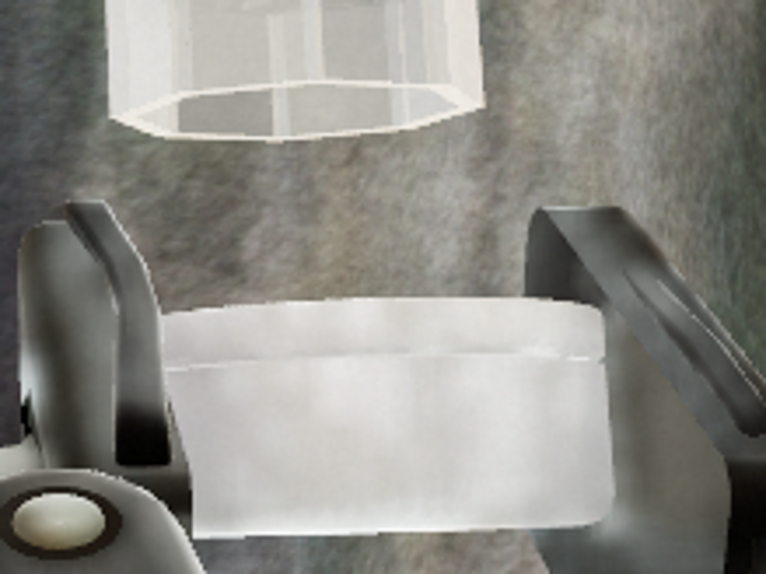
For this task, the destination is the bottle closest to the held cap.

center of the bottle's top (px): (299, 112)
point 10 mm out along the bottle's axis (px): (308, 273)
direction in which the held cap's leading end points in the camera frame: [-0.03, -0.96, 0.27]
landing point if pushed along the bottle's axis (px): (345, 100)
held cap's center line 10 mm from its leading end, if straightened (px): (369, 492)
